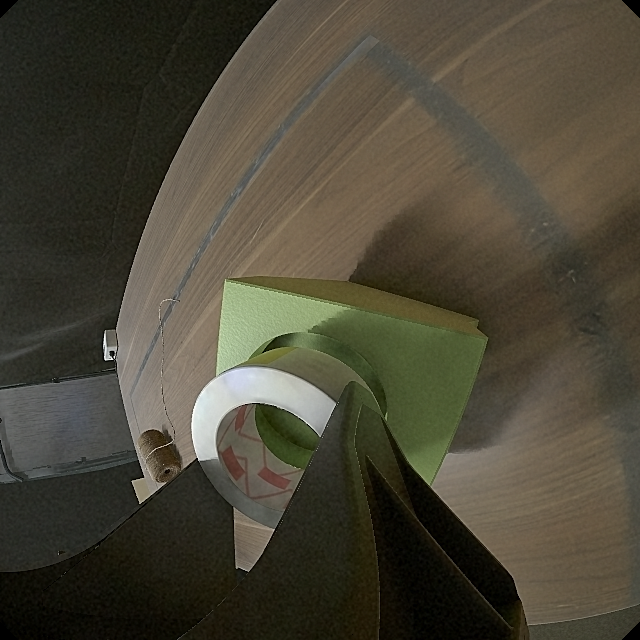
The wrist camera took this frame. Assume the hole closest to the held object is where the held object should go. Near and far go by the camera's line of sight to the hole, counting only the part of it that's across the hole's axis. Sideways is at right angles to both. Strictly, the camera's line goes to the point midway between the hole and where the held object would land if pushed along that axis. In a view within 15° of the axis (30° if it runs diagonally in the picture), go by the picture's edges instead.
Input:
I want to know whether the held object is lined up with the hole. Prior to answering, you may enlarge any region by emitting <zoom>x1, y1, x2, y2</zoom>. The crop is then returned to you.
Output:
<zoom>180, 340, 430, 590</zoom>
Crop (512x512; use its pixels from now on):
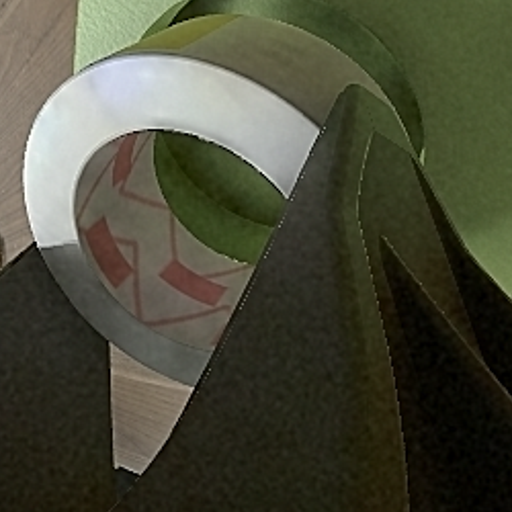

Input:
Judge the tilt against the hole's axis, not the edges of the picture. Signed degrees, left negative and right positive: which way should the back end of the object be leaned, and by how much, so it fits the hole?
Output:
+4°

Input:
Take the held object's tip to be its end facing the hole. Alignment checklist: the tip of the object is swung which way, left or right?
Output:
right

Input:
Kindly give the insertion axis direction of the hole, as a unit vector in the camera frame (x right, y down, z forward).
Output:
[0.25, -0.17, 0.95]

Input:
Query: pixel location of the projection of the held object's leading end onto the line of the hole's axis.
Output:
x=246, y=163

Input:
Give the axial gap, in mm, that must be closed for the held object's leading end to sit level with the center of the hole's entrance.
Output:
10.0 mm

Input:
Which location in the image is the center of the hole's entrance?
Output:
x=261, y=141

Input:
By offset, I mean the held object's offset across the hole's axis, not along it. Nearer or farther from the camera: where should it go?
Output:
nearer

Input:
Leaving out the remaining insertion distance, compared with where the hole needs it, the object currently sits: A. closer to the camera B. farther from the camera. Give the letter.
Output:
B

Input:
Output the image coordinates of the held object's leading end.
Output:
x=248, y=177

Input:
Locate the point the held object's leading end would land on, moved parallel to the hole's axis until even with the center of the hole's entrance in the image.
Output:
x=262, y=155

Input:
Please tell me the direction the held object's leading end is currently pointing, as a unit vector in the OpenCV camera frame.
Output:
[0.31, -0.12, 0.94]
